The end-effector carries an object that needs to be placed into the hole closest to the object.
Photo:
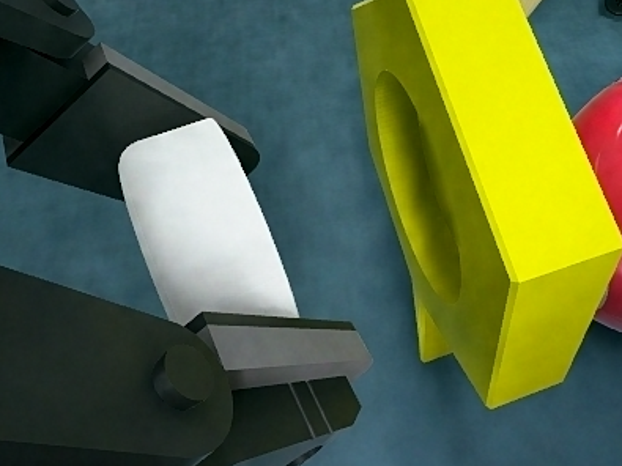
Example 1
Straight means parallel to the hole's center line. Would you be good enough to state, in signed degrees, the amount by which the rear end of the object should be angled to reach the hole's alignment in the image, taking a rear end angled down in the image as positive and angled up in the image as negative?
-6.2°
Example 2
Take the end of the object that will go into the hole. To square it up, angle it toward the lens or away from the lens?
Toward the lens
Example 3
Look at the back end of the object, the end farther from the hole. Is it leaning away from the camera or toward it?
Toward it
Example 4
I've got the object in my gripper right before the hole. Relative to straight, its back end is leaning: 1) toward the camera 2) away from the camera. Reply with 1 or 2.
1
